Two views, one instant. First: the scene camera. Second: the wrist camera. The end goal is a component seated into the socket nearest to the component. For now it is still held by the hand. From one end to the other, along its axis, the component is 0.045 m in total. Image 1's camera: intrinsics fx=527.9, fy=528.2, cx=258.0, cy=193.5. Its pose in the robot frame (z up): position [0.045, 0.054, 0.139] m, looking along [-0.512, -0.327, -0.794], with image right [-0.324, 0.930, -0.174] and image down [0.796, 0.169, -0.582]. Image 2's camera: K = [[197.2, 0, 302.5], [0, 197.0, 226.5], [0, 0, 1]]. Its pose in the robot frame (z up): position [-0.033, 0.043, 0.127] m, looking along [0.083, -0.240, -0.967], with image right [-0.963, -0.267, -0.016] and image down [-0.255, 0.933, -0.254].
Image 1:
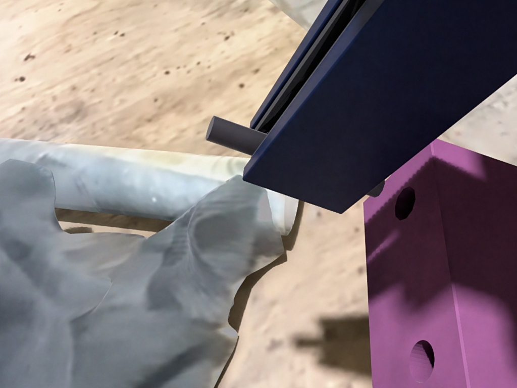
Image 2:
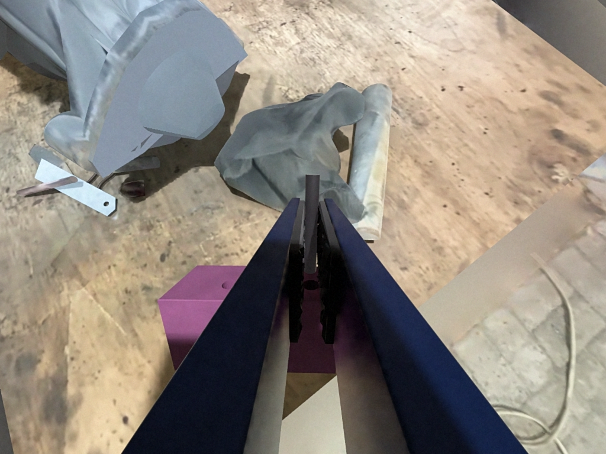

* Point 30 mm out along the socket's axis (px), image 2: [311, 229]
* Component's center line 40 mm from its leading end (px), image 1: [230, 134]
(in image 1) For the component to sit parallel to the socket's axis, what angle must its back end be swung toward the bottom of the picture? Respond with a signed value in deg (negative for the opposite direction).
2
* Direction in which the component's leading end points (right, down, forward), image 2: [-0.01, 0.95, 0.31]
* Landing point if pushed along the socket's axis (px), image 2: [309, 289]
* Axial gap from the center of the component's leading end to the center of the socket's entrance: 11 mm
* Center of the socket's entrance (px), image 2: [310, 284]
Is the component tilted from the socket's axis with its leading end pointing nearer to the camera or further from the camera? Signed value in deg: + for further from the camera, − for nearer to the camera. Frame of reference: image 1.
1
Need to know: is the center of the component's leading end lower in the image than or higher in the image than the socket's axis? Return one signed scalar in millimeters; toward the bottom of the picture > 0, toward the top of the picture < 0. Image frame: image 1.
-2
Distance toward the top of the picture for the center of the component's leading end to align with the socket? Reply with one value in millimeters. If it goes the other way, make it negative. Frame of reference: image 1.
-2
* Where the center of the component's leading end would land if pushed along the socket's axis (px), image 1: [414, 197]
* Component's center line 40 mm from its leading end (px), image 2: [312, 186]
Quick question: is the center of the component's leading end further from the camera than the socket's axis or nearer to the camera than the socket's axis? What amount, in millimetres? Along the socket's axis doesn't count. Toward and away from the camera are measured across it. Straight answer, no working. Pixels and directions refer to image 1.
Nearer, 3 mm
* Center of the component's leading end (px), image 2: [309, 270]
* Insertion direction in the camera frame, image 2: [0.00, 0.96, 0.28]
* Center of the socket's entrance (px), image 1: [404, 203]
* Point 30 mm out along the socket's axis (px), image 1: [301, 172]
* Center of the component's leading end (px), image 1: [378, 186]
